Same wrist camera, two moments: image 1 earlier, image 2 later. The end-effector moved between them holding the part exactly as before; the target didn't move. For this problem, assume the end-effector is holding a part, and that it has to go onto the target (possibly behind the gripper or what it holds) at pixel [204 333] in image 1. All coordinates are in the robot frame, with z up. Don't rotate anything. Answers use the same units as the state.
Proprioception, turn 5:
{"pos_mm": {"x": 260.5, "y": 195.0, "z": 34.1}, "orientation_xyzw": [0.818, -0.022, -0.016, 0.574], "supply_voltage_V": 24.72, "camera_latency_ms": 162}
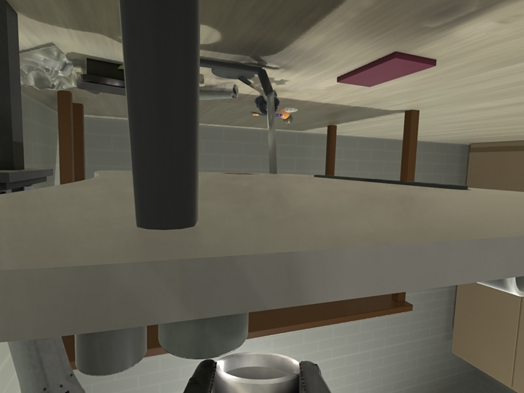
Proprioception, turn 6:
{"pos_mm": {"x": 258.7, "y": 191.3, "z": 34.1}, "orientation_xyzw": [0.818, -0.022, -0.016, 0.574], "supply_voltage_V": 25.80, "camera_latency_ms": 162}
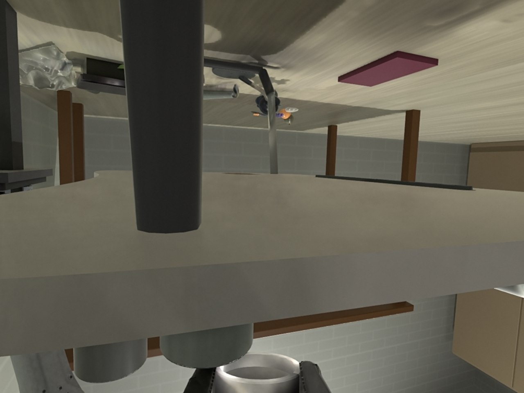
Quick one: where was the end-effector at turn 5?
{"x": 260.5, "y": 195.0, "z": 34.1}

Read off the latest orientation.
[0.818, -0.022, -0.016, 0.574]
